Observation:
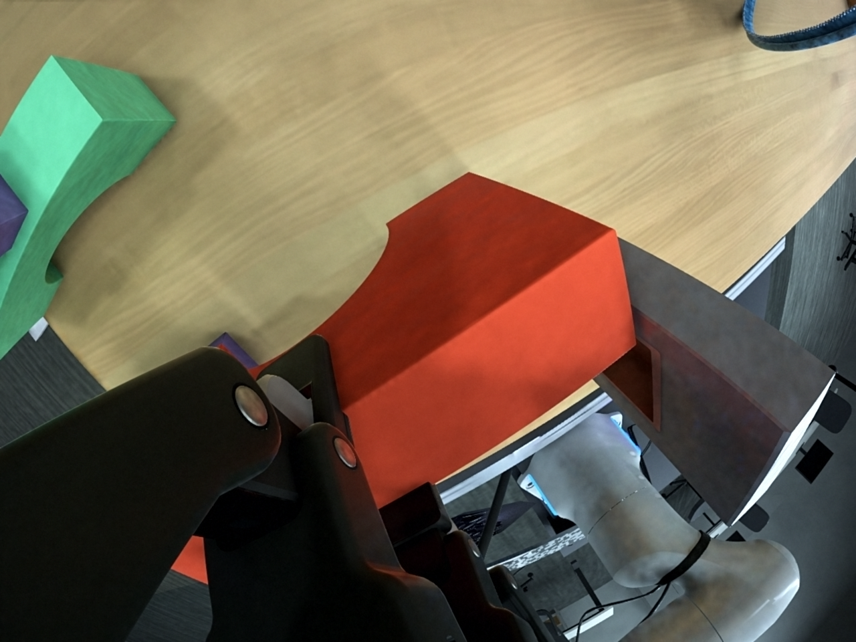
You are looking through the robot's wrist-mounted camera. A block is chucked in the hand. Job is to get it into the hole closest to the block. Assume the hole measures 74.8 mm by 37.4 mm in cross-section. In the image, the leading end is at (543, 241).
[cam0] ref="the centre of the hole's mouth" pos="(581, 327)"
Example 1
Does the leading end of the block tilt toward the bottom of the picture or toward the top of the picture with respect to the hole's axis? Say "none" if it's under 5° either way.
none
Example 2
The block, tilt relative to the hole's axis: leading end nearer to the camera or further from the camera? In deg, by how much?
Nearer, 0.1°
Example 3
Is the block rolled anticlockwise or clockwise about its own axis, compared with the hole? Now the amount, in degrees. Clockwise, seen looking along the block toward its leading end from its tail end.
Clockwise, 0.2°
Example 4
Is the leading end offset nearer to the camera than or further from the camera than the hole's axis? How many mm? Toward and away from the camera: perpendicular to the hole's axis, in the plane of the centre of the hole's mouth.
Nearer, 21.7 mm
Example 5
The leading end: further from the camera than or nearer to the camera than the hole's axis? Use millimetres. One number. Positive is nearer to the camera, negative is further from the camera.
21.7
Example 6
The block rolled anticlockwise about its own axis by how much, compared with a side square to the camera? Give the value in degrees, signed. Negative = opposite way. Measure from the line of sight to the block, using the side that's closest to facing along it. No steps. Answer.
-34.1
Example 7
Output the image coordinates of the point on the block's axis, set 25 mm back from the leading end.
(475, 286)
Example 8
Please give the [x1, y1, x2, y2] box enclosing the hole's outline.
[514, 249, 653, 423]
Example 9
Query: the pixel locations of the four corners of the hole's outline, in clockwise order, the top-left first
(514, 249), (650, 350), (653, 423), (541, 315)
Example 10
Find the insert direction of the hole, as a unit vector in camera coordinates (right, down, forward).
[0.84, -0.54, -0.01]
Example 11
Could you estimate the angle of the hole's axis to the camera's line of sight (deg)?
72.0°
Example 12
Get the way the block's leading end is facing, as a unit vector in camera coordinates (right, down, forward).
[0.83, -0.55, -0.01]
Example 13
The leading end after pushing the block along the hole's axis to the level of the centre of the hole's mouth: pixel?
(548, 238)
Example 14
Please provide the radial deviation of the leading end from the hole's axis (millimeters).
37.1 mm
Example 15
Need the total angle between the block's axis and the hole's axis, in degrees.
1.0°
